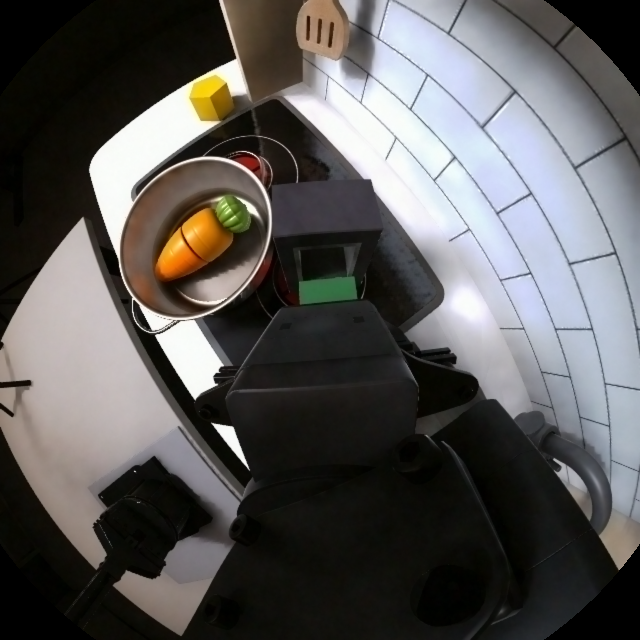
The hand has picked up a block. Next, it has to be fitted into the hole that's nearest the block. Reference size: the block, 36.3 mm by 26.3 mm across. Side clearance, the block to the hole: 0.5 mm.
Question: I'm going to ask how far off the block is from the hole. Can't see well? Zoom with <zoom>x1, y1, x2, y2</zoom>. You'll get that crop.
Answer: <zoom>270, 230, 380, 340</zoom>
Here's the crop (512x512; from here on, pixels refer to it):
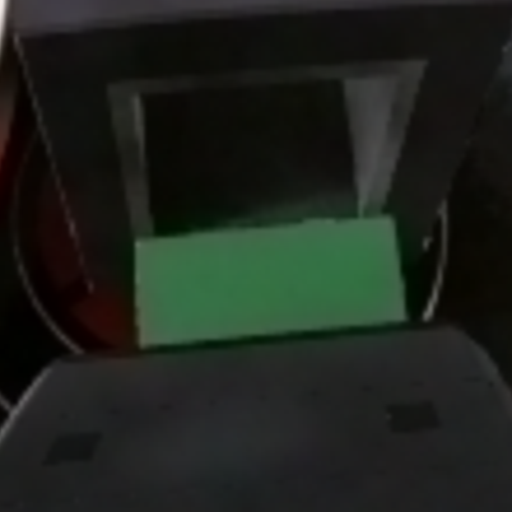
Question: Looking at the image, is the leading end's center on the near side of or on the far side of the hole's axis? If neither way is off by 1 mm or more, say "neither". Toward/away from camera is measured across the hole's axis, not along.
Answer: Far side
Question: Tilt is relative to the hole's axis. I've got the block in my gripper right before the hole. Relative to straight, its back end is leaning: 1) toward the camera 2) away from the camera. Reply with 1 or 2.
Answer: 1
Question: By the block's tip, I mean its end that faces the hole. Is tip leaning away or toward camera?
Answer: away
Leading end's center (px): (274, 308)
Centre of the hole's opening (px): (261, 162)
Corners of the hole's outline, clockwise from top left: (131, 96), (400, 75), (362, 216), (151, 234)
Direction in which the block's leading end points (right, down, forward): [-0.06, -0.92, 0.38]
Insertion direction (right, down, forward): [-0.10, -0.97, 0.23]
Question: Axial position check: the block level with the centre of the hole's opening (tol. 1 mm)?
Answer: No
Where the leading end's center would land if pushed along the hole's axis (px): (260, 179)
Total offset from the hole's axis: 4.5 mm
